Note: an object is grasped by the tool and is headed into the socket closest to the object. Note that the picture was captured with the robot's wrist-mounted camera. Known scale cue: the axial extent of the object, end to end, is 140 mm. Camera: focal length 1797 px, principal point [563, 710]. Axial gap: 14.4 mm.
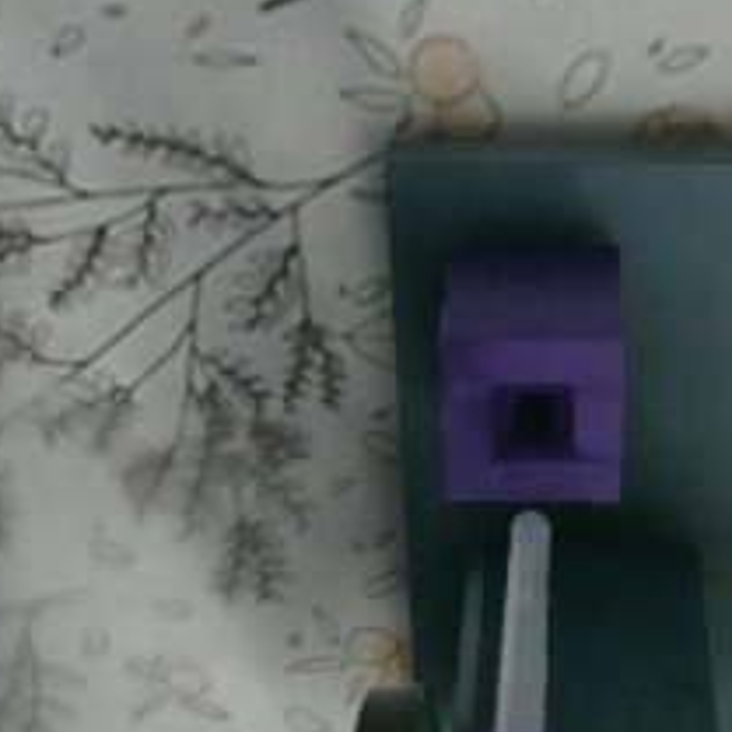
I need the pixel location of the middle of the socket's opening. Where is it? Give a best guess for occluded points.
[532, 422]

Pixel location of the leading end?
[531, 524]

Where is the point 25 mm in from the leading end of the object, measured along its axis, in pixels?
[527, 588]

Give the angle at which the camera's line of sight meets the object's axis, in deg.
19.1

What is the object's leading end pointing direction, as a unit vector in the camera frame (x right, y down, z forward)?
[0.00, -0.42, 0.91]

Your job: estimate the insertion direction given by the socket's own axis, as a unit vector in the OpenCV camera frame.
[0.01, -0.59, 0.81]

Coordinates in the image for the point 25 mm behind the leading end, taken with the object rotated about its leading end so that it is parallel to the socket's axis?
[527, 622]

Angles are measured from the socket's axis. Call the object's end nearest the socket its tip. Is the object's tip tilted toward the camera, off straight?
No.

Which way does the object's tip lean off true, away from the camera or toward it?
Away

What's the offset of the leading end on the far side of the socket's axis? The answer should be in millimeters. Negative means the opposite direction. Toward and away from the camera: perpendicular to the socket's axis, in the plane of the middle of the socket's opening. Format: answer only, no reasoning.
8.5

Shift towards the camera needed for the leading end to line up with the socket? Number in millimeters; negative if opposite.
8.5
